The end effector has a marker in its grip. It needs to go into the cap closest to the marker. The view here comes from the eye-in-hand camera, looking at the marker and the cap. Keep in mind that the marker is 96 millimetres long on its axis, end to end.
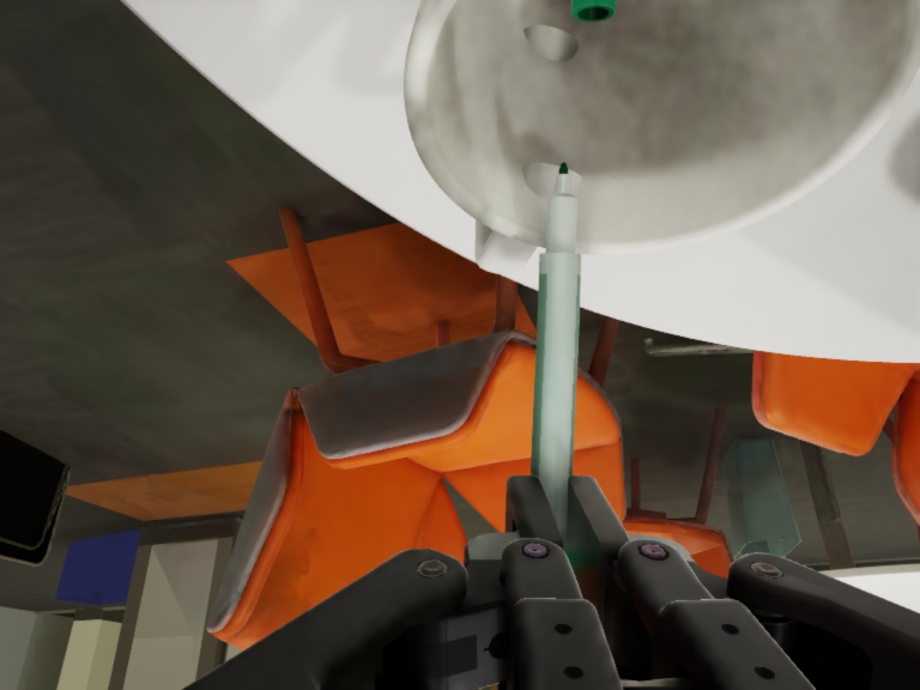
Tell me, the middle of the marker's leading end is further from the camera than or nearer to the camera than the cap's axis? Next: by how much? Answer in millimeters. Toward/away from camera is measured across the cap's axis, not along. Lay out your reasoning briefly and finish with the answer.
Leading end at (563, 162), cap at (593, 13)
Gap along the axis ≈ 34.3 mm
Pushed straight in, it lands at (568, 12)
Its miss has a component of 3.0 px nearer to the camera
Scale that way ≈ 1.79 px/mm
Offset = 3.0 / 1.79 = 1.7 mm
=> 1.7 mm nearer

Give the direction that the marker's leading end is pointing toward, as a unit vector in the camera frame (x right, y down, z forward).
[0.03, -1.00, -0.07]

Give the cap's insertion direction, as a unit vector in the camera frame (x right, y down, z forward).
[0.02, -1.00, -0.06]

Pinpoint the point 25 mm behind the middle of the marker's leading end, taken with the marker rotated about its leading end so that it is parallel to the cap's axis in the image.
(560, 268)
